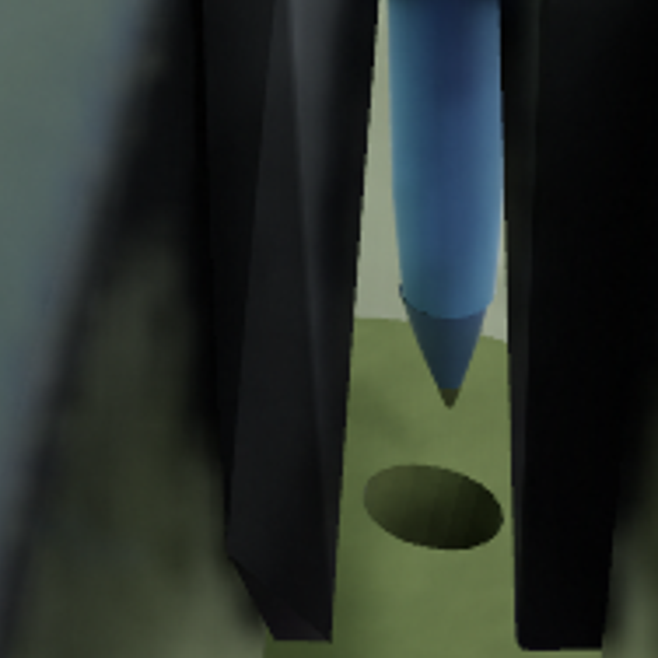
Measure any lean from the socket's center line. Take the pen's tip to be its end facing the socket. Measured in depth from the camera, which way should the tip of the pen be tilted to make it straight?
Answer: Toward the camera

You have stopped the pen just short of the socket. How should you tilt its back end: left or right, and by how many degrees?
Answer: Right, 12°

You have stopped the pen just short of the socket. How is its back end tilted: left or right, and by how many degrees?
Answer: Left, 12°

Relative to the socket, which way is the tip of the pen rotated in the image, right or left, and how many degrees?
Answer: Right, 12 degrees

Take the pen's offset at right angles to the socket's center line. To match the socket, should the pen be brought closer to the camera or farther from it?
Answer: Closer

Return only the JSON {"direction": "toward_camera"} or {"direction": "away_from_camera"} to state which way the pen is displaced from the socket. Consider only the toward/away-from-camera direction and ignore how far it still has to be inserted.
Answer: {"direction": "away_from_camera"}
